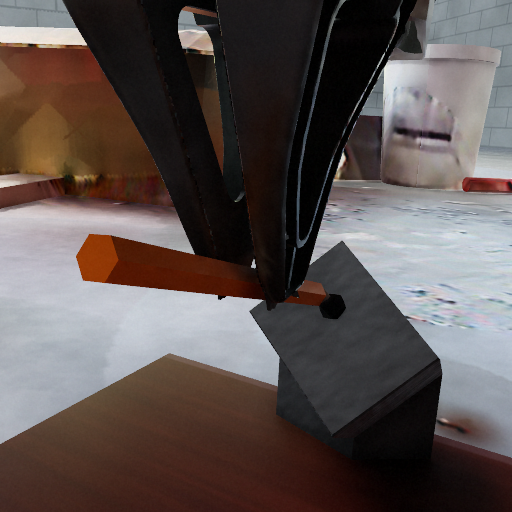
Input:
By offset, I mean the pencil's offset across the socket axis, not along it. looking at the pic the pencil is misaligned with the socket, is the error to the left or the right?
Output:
to the right

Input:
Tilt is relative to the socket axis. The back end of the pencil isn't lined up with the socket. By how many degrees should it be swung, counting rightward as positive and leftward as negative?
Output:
+6°

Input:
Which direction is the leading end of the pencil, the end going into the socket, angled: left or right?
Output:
right

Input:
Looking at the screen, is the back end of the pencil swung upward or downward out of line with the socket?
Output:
downward

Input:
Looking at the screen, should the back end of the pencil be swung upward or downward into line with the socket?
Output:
upward
